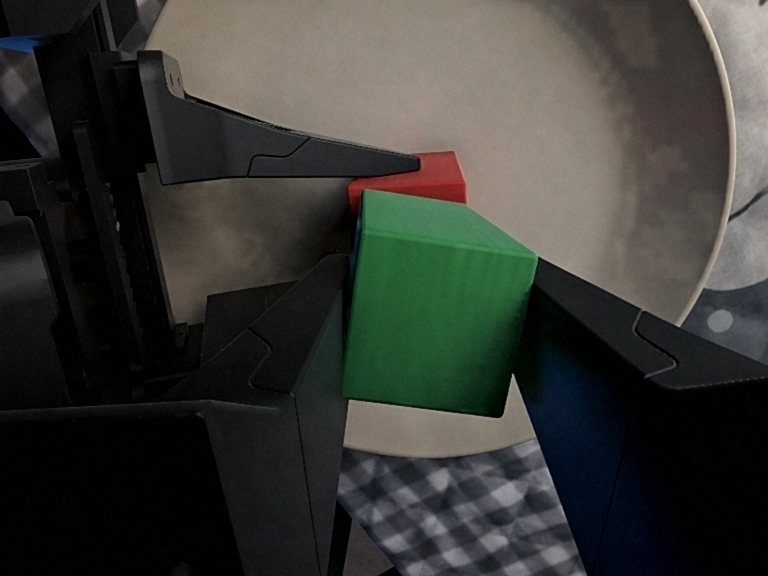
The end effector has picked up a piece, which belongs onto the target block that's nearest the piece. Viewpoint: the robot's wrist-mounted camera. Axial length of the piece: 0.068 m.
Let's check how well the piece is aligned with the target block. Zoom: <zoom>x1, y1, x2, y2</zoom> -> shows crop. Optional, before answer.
<zoom>260, 40, 650, 430</zoom>
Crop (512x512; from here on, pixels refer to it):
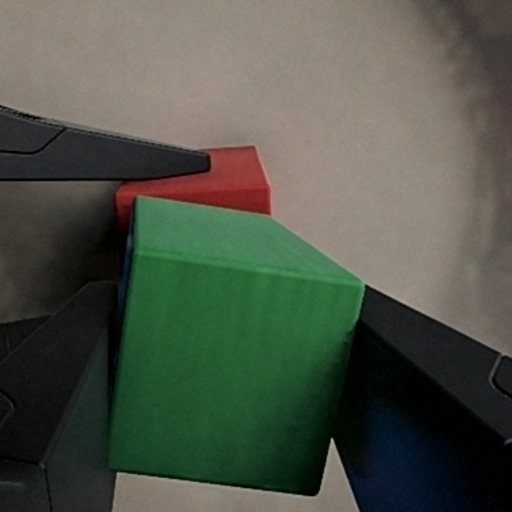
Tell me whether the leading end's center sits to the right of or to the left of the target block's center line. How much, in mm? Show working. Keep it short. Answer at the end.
Leading end at (191,273), target block at (195,265)
Gap along the axis ≈ 3.8 mm
Pushed straight on, it lands at (192,268)
Its miss has a component of 2.4 px to the left
Scale that way ≈ 4.8 px/mm
Offset = 2.4 / 4.8 = 0.5 mm
Answer: left, 0.5 mm
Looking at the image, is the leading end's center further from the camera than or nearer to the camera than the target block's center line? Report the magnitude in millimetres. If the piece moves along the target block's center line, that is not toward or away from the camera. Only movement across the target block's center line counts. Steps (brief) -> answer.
Leading end at (191,273), target block at (195,265)
Gap along the axis ≈ 3.8 mm
Pushed straight on, it lands at (192,268)
Its miss has a component of 3.0 px further from the camera
Scale that way ≈ 4.61 px/mm
Offset = 3.0 / 4.61 = 0.7 mm
Answer: further, 0.7 mm
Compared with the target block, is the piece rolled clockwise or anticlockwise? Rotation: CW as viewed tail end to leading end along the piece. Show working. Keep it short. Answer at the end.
Across its leading end, its midline runs from (124,263) to (258,283)
Matched to the target block, that would run from (123,278) to (259,268)
So it's rolled about 13° clockwise
Answer: clockwise
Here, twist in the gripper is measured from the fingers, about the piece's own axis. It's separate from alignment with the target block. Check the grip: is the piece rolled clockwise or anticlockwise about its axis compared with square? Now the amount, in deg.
clockwise, 11°
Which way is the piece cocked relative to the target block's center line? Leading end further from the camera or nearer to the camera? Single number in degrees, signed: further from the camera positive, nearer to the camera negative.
7
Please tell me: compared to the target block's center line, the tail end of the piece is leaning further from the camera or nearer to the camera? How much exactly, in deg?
nearer, 7°
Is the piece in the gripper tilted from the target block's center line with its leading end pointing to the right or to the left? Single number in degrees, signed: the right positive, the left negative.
-5
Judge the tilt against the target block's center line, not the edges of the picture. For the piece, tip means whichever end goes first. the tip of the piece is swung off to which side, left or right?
left
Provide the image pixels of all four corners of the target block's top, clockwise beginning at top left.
(111,192), (271,183), (274,334), (125,340)
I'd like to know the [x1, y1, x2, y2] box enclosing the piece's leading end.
[114, 194, 271, 348]
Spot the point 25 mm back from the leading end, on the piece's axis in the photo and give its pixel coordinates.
(201,300)
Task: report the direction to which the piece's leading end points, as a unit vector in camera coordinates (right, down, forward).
[-0.03, -0.25, 0.97]
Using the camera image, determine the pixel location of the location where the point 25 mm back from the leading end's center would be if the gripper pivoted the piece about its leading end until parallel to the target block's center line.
(185,315)
